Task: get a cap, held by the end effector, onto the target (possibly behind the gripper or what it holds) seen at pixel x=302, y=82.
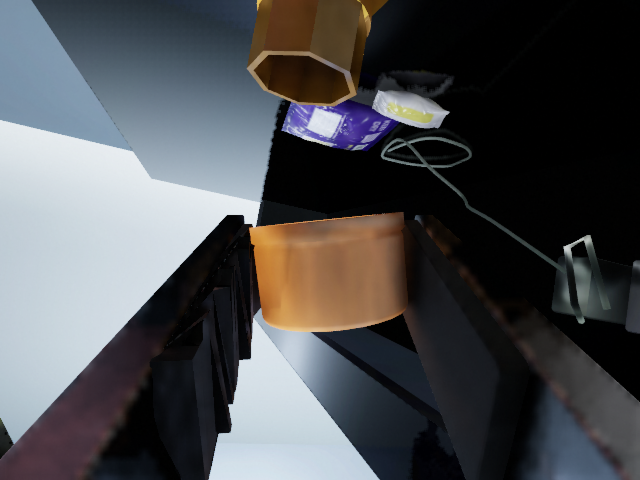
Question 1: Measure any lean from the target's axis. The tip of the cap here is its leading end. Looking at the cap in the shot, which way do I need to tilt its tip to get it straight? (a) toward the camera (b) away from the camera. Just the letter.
b

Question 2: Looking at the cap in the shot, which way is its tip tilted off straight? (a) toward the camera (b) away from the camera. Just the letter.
a

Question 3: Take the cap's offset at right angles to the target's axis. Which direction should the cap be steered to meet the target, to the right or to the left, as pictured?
It should be steered to the left.

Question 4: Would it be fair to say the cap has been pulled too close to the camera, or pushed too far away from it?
pulled

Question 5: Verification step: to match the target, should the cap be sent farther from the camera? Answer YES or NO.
YES

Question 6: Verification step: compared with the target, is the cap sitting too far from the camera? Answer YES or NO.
NO

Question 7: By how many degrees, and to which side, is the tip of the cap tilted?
16° to the left

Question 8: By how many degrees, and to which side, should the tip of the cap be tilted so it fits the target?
16° to the right
